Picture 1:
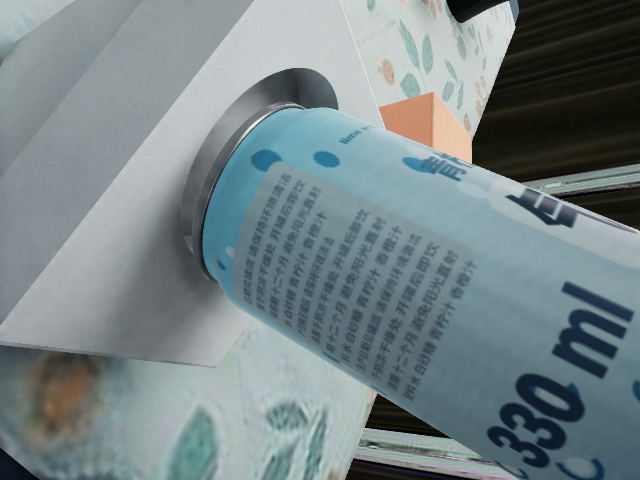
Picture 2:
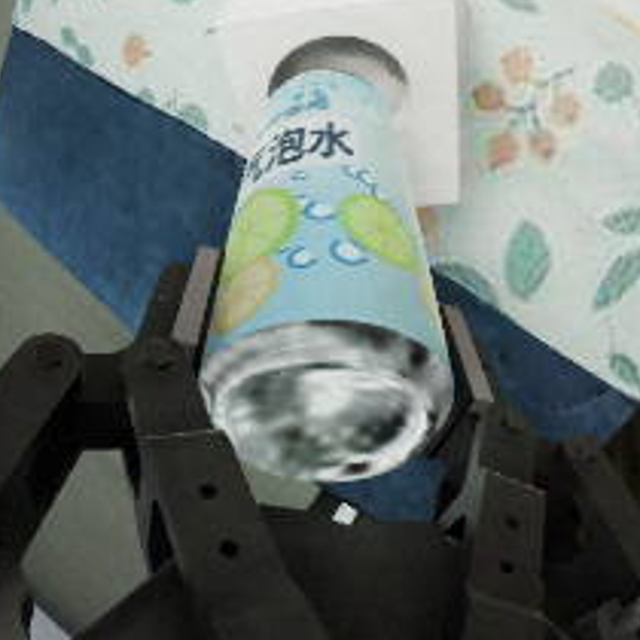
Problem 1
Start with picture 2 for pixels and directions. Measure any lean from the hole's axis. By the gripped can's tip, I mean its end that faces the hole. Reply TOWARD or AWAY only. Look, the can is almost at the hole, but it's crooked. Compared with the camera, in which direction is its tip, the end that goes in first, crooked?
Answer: AWAY
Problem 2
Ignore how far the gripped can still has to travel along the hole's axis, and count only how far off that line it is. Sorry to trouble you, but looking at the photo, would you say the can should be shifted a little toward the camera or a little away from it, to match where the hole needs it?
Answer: toward
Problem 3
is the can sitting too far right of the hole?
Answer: no
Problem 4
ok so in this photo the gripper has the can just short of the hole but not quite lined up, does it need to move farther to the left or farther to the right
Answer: farther to the right
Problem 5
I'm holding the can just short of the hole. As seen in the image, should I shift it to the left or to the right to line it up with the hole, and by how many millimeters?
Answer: To the right, 5 mm
